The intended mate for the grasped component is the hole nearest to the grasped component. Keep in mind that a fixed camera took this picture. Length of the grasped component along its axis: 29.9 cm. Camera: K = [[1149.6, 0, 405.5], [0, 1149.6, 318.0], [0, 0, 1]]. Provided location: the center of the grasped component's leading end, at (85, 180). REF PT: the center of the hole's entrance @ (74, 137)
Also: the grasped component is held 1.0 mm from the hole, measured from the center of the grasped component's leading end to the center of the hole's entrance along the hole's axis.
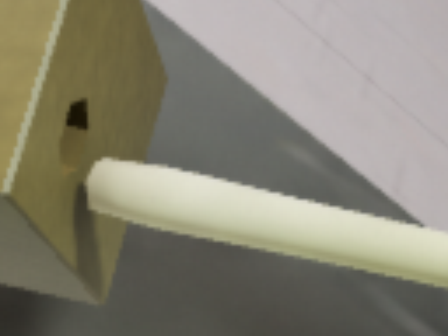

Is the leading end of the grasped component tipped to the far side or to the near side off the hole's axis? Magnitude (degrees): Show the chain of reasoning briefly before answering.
If it were straight, the grasped component would be seen about 74° from end-on
It's seen about 73° from end-on
Its rear end leans 74 - 73 = 1° to the near side, so its leading end points to the far side
So: Far side, 1°
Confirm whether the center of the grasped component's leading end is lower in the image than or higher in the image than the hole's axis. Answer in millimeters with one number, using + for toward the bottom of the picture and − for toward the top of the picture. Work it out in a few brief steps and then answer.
Leading end at (85, 180), hole at (74, 137)
Gap along the axis ≈ 1.0 mm
Pushed straight in, it lands at (76, 178)
Its miss has a component of 40.2 px toward the bottom of the picture
Scale that way ≈ 9.56 px/mm
Offset = 40.2 / 9.56 = 4.2 mm
So: +4.2
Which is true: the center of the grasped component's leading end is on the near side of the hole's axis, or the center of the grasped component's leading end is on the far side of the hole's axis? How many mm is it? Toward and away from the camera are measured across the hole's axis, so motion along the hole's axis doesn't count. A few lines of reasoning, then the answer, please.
Leading end at (85, 180), hole at (74, 137)
Gap along the axis ≈ 1.0 mm
Pushed straight in, it lands at (76, 178)
Its miss has a component of 10.3 px to the far side
Scale that way ≈ 2.83 px/mm
Offset = 10.3 / 2.83 = 3.6 mm
So: Far side, 3.6 mm
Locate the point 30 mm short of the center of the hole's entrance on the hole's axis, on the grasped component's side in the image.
(358, 200)
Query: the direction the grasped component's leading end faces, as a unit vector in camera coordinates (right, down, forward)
[-0.98, -0.21, 0.00]
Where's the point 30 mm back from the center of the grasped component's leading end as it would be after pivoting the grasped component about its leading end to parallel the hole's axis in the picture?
(360, 242)
